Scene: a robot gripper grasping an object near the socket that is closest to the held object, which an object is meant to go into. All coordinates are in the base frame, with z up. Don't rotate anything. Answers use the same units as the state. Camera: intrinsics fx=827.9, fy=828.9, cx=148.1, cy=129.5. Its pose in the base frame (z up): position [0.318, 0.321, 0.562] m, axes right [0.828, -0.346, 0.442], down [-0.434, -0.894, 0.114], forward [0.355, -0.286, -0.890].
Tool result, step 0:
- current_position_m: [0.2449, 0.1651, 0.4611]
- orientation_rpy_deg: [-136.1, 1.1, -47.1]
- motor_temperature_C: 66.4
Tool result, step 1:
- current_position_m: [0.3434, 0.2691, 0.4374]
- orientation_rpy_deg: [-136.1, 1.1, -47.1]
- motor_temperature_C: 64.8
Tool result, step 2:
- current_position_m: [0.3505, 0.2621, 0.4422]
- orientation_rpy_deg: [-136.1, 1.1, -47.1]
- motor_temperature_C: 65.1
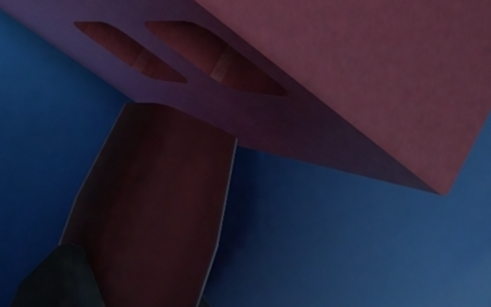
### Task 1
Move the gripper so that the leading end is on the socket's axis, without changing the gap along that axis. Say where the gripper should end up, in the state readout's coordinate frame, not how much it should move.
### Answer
[0.3498, 0.2632, 0.4442]
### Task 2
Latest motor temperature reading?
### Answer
65.1 C
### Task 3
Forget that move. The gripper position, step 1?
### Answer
[0.3434, 0.2691, 0.4374]
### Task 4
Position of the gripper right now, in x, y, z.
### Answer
[0.3505, 0.2621, 0.4422]
